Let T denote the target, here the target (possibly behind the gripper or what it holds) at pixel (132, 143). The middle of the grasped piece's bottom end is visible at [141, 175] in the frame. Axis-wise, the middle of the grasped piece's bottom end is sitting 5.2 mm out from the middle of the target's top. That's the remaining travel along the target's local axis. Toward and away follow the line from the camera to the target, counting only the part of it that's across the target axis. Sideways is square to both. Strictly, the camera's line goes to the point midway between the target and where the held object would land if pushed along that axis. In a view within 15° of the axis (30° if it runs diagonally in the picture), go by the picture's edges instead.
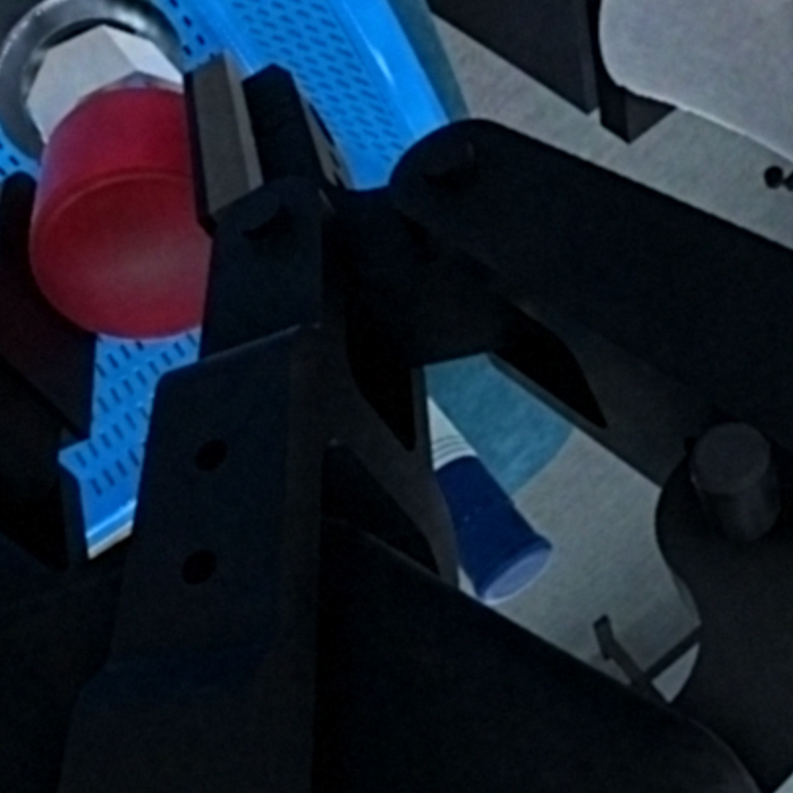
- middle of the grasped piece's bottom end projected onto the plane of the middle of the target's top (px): [129, 158]
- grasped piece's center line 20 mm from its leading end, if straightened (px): [193, 252]
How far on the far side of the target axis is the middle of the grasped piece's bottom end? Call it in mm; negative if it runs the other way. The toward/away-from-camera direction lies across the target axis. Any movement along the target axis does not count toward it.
1.9
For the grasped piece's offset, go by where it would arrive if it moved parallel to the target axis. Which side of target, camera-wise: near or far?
Far.
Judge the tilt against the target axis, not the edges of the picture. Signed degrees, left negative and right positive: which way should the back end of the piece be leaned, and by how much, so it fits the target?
+17°
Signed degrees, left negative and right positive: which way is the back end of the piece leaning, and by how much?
-17°
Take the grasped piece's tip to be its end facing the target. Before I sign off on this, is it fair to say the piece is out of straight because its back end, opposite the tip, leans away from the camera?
No
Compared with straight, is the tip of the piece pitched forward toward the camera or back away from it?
The tip is pitched back away from the camera.
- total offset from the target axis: 2.5 mm
